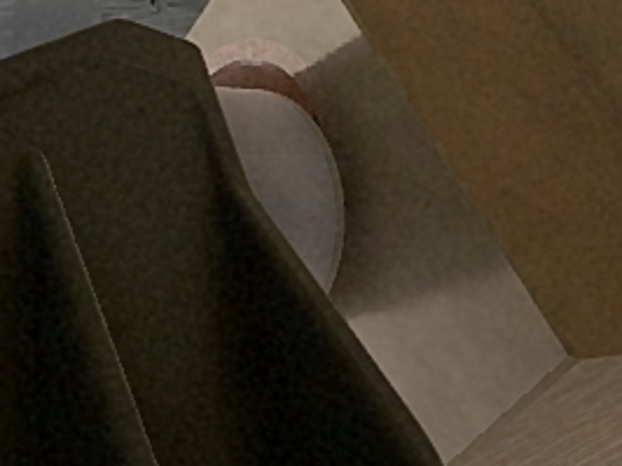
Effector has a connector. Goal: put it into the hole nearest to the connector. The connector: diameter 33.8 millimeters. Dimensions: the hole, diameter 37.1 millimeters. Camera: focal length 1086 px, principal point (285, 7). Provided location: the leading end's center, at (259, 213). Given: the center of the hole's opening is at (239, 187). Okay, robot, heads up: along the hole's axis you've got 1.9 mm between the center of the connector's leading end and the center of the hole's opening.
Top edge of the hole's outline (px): (244, 58)
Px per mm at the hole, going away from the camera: 4.4
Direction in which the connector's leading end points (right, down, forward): [0.73, 0.09, 0.68]
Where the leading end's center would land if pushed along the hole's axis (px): (269, 213)
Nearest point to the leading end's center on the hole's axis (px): (229, 187)

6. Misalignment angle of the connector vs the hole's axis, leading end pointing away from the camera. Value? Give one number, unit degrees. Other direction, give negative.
2

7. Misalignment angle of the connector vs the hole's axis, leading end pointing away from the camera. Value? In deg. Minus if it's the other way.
2

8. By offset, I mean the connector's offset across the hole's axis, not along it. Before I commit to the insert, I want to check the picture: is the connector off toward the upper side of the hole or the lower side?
It's off toward the lower side in the picture.

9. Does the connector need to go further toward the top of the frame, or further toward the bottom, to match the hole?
Further toward the top

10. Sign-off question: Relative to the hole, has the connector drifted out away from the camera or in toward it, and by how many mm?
In toward the camera, 7 mm

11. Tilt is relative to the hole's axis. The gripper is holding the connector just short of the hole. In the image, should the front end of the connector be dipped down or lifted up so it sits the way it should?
down

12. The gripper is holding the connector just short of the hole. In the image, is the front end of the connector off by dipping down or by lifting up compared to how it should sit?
up
